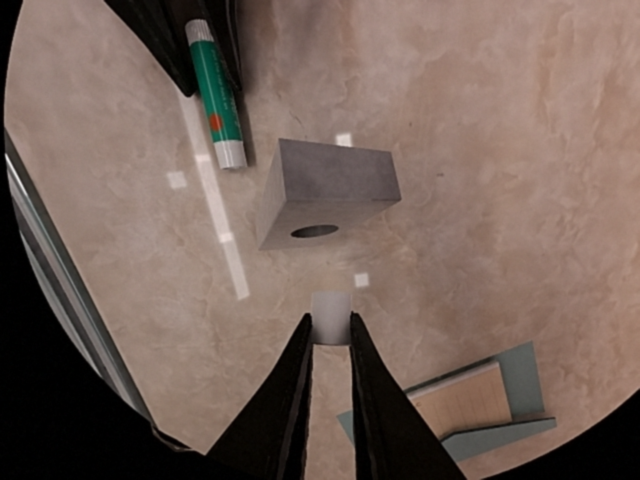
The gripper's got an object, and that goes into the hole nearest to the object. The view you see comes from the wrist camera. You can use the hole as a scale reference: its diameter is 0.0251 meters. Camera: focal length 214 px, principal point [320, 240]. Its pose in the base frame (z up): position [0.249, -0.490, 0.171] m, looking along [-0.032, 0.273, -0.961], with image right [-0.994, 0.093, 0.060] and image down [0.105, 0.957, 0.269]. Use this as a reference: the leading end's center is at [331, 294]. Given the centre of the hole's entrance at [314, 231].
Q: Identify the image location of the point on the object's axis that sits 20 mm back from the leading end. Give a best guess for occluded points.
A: [330, 339]
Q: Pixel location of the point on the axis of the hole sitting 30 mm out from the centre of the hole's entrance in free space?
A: [323, 290]
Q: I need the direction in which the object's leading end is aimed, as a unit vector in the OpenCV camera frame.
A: [0.05, -0.91, 0.40]
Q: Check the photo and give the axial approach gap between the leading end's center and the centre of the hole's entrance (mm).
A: 32 mm
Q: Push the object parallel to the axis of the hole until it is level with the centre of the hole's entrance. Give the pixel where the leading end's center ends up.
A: [322, 230]
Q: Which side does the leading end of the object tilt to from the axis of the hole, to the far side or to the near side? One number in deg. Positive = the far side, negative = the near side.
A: 13
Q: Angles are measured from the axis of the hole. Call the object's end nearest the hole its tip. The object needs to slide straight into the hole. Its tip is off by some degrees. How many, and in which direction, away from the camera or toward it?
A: 13 degrees, away from the camera.
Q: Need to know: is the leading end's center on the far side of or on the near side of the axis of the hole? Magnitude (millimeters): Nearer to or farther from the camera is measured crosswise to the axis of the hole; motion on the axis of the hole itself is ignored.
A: Can't tell exactly from this view: probably between 3 mm to the near side and 7 mm to the far side. A closer look or another angle would help.
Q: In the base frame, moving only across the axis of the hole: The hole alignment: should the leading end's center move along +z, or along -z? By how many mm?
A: Can't tell exactly from this view: somewhere between 7 mm -z and 4 mm +z. A closer look or another angle would help.
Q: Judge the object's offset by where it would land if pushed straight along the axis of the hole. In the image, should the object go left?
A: Yes
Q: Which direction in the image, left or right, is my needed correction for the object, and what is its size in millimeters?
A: Left, 4 mm
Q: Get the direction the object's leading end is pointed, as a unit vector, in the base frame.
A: [-0.16, -0.76, -0.63]
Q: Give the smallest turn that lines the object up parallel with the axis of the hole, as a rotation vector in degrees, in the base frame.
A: [-13, -5, 10]
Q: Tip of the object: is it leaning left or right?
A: Right.
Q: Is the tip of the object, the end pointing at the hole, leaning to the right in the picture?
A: Yes
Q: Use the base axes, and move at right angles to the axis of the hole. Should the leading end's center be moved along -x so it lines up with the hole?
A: No
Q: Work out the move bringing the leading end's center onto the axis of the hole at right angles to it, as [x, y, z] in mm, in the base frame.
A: [3.9, 0.4, -0.4]
